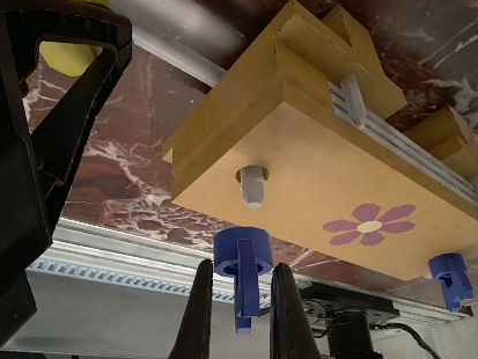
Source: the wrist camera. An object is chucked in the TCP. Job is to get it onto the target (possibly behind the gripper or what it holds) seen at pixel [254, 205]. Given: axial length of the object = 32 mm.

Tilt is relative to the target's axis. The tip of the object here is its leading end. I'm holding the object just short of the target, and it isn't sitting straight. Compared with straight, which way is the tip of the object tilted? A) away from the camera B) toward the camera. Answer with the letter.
B
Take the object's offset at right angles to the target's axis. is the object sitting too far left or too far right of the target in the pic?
too far left
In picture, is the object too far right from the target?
No
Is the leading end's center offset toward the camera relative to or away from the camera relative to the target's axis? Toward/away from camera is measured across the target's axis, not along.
toward
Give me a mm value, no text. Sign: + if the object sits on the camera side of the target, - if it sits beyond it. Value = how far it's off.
4.3
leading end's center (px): [241, 237]
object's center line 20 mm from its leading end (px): [244, 290]
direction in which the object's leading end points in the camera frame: [-0.05, -0.89, 0.46]
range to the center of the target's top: 15.1 cm
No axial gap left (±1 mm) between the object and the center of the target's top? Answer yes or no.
no
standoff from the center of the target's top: 16.2 mm
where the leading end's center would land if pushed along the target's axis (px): [239, 200]
